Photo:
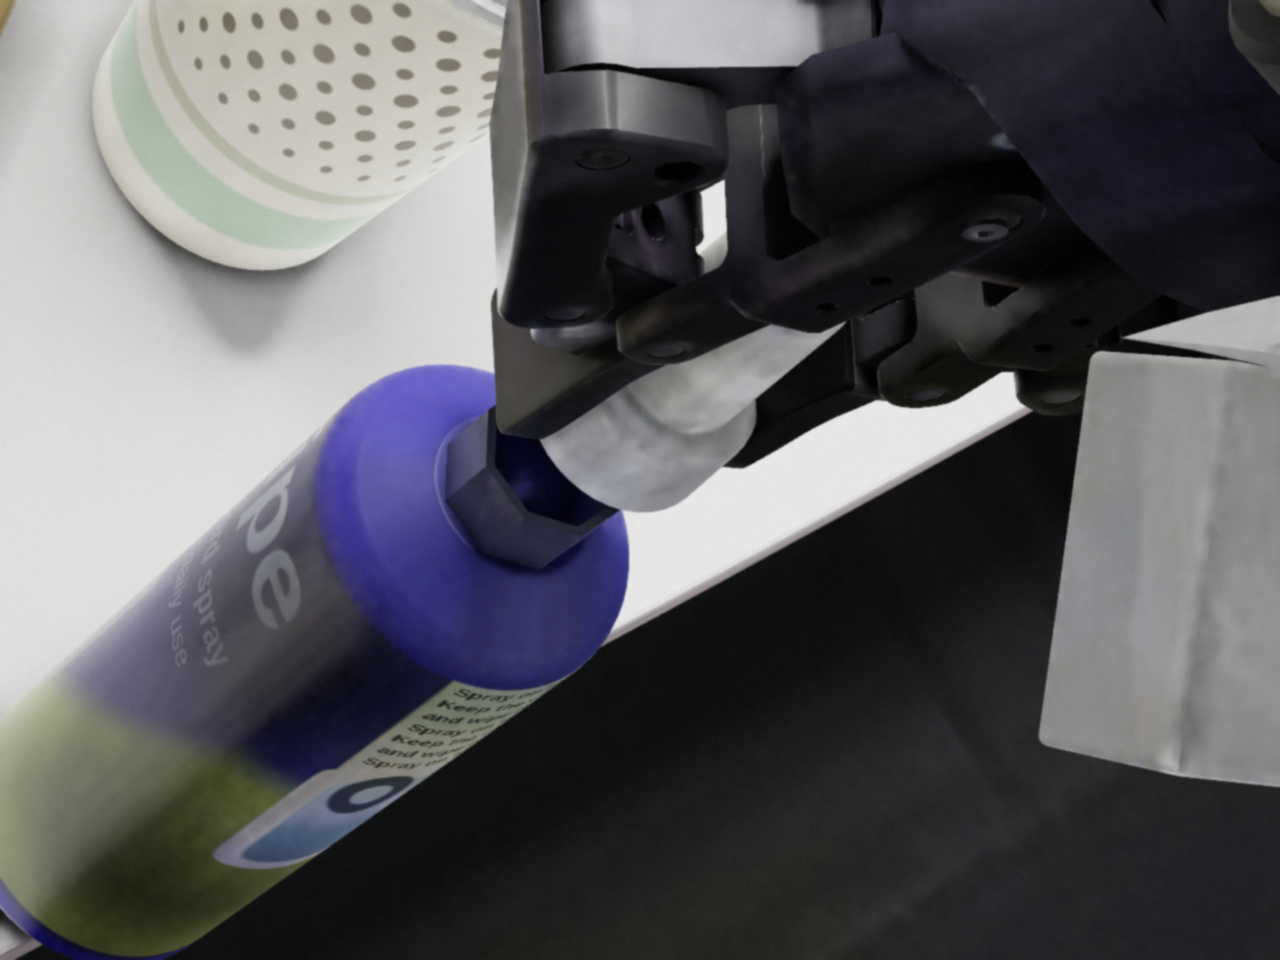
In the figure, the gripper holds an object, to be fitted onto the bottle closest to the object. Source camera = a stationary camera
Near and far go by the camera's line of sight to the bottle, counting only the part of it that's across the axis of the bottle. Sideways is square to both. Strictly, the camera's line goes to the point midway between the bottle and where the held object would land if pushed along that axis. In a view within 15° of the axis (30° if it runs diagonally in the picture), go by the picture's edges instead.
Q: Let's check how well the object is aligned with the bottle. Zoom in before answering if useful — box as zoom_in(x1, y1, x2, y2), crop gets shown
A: zoom_in(400, 290, 750, 640)
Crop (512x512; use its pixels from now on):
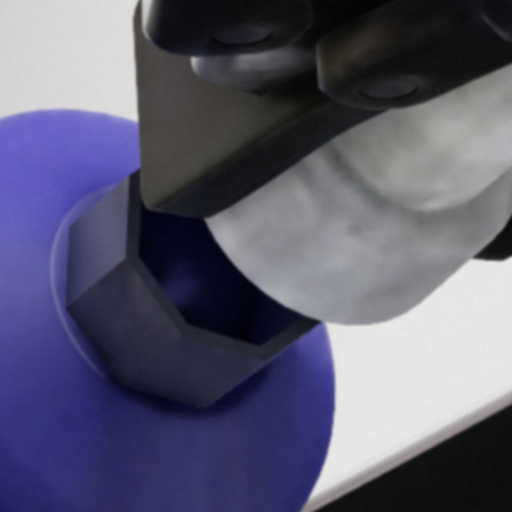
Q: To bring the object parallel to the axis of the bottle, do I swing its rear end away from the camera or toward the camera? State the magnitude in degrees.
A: Away, 1°
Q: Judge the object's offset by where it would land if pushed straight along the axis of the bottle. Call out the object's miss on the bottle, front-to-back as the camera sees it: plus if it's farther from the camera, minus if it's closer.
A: +5.5 mm
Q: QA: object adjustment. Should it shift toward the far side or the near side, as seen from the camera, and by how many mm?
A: Near side, 5.5 mm
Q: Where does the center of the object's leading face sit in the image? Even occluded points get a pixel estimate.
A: (319, 187)
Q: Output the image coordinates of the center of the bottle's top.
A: (227, 247)
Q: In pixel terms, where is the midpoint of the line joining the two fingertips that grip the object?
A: (312, 144)
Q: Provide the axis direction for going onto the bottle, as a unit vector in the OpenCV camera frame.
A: [-0.52, 0.41, 0.75]
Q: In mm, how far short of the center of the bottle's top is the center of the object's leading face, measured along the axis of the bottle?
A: 9.5 mm
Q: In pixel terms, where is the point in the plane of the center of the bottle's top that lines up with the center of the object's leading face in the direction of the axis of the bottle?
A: (268, 229)
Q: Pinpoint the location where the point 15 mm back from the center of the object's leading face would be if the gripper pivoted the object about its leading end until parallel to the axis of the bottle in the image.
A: (402, 119)
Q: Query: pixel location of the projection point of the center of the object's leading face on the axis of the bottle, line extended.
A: (277, 205)
